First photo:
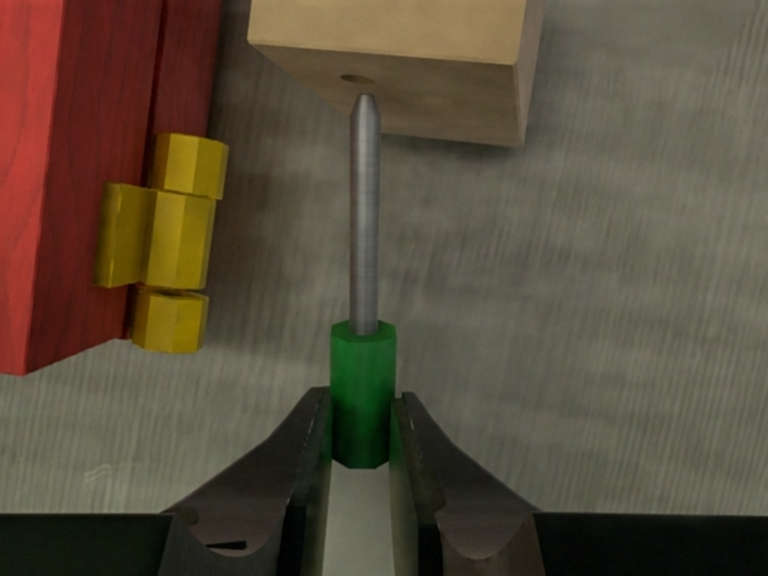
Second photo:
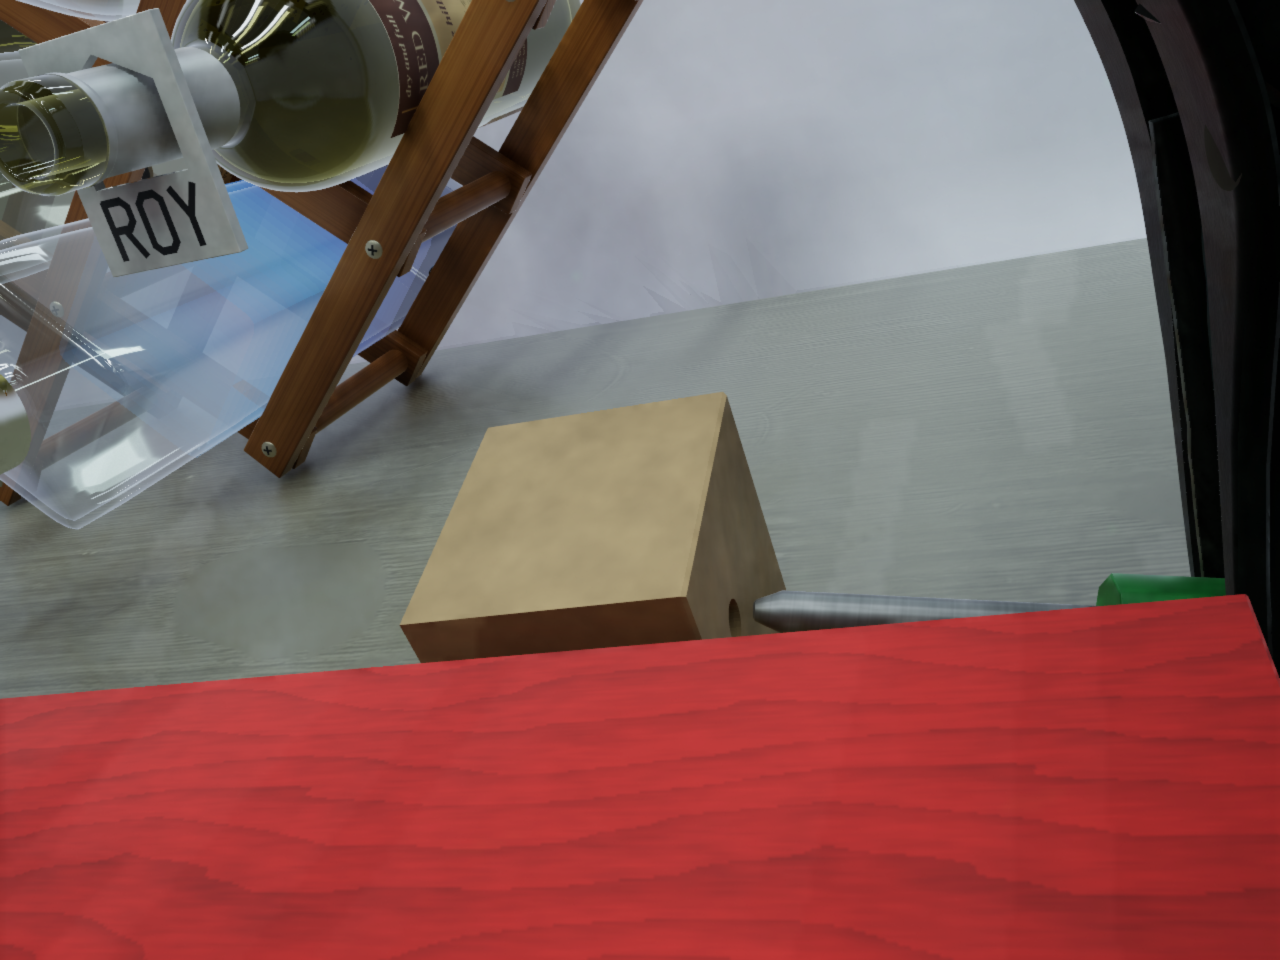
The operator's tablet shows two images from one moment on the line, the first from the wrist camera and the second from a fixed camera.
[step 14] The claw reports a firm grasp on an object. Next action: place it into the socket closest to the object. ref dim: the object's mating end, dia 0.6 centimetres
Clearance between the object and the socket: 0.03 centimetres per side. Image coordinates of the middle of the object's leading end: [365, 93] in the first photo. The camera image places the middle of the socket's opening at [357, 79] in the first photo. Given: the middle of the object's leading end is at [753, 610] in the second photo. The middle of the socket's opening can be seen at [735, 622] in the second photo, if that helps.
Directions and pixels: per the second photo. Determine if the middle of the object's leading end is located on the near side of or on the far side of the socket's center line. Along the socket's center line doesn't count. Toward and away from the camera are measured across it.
Far side
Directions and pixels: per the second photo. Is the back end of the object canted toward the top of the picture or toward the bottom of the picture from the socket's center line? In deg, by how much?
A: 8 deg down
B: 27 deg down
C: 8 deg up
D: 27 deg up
A
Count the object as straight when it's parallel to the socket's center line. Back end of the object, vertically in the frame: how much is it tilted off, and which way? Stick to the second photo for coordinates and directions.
8°, down
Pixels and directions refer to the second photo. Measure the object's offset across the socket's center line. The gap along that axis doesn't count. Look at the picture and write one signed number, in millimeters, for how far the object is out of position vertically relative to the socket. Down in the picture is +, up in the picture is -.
-1.4 mm
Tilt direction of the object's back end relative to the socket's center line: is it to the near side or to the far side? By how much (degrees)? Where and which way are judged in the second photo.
Far side, 13 deg
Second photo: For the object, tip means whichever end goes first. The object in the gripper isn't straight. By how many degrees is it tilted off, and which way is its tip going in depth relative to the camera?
13°, tip toward the camera
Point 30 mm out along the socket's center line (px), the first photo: [336, 236]
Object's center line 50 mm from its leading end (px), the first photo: [363, 337]
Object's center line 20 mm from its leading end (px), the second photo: [897, 617]
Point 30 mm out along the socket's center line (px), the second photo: [953, 602]
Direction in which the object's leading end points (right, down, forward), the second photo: [-0.99, -0.04, 0.11]
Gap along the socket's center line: 2.4 mm
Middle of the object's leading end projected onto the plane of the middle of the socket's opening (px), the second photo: [736, 611]
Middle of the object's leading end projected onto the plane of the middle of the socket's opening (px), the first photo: [367, 80]
